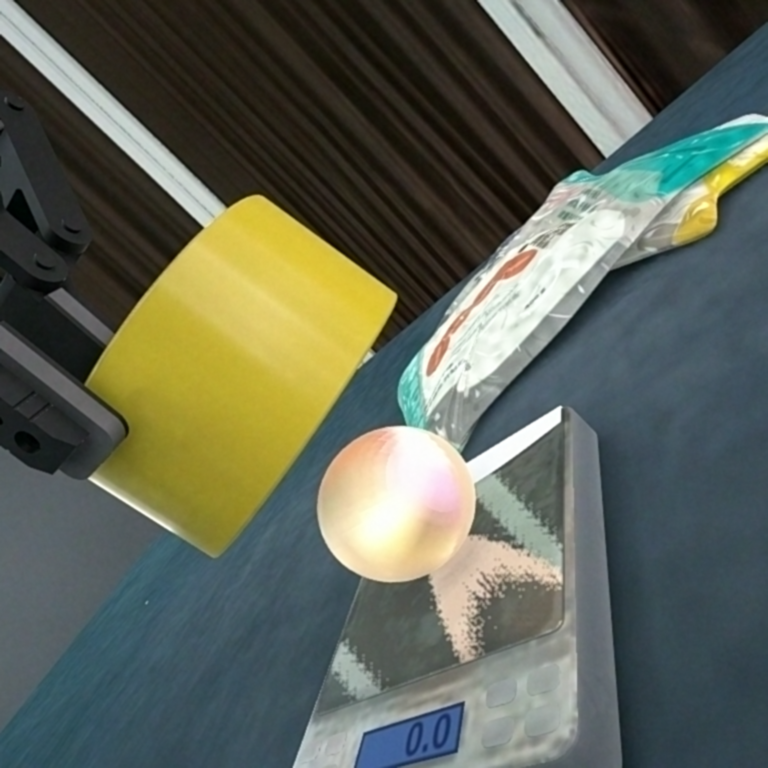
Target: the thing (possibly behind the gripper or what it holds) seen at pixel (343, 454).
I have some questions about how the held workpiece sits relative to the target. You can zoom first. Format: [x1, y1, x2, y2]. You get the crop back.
[140, 210, 550, 620]
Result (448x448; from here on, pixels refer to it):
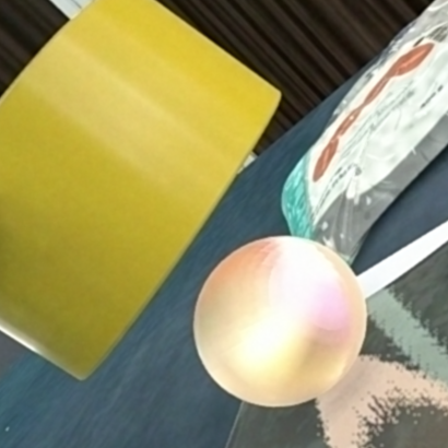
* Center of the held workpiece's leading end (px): [183, 230]
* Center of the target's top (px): [222, 267]
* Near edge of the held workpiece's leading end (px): [191, 242]
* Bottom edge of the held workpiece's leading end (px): [83, 374]
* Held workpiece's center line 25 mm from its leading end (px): [113, 183]
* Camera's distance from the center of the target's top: 19.6 cm
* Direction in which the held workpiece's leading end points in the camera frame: [0.81, 0.57, 0.13]
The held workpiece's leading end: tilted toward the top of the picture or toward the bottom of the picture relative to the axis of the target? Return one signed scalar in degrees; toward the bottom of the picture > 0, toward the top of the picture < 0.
-8
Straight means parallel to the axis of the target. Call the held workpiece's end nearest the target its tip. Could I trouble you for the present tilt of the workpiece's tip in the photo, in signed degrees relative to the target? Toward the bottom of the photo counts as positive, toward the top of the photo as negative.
-8°
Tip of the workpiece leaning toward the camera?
Yes
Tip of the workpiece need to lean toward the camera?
No
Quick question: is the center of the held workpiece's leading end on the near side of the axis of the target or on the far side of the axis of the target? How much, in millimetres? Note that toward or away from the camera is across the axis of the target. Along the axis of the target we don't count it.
7.2 mm to the far side
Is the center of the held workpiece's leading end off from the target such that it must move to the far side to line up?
No
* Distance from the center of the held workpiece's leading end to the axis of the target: 7.2 mm
